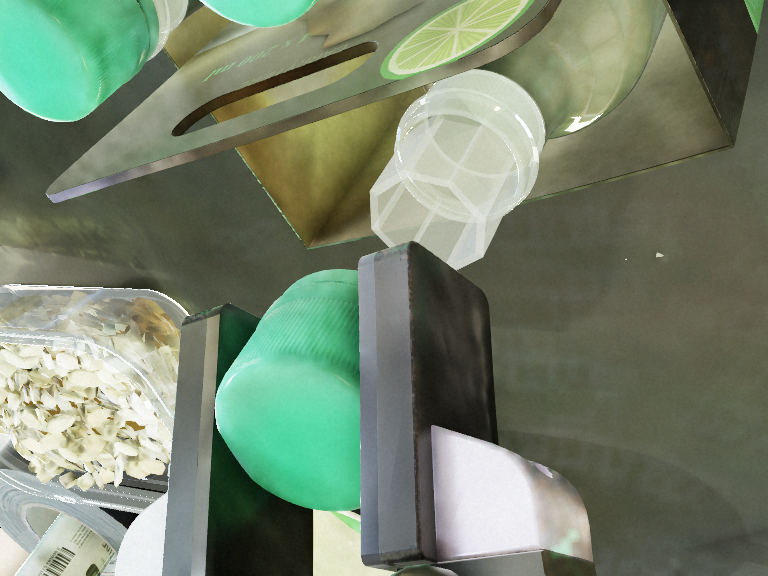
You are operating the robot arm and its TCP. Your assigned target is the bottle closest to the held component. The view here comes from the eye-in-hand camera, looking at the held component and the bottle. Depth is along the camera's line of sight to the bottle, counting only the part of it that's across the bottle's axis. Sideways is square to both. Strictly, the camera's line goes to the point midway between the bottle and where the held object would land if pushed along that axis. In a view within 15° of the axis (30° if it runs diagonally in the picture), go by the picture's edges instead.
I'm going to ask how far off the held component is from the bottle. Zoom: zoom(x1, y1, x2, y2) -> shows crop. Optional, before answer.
zoom(200, 80, 620, 500)
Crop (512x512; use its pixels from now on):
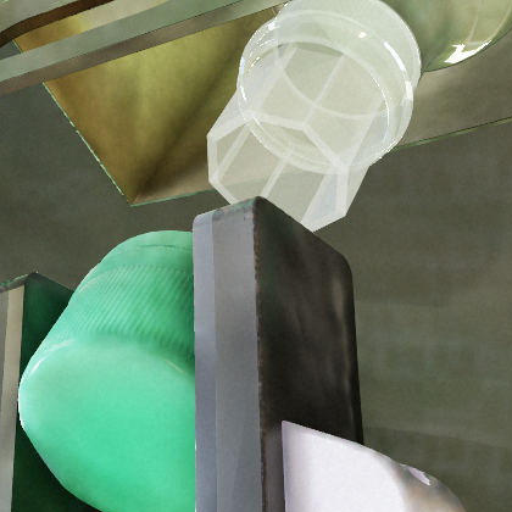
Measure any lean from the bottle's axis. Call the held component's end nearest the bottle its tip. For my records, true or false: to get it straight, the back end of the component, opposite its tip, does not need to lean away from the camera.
False
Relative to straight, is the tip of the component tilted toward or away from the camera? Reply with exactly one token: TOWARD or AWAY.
AWAY
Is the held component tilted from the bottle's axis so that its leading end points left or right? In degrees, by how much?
1° left
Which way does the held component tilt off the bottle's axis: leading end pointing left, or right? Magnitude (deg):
1° left
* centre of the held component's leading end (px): (191, 322)
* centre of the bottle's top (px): (275, 175)
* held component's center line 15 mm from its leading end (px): (147, 404)
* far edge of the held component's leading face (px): (153, 390)
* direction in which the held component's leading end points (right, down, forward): [0.29, -0.53, 0.80]
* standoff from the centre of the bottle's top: 27.9 mm
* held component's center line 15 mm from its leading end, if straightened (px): (136, 420)
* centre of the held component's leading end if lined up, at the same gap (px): (191, 322)
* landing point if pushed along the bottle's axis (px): (275, 176)
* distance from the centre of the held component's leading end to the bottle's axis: 0.2 mm
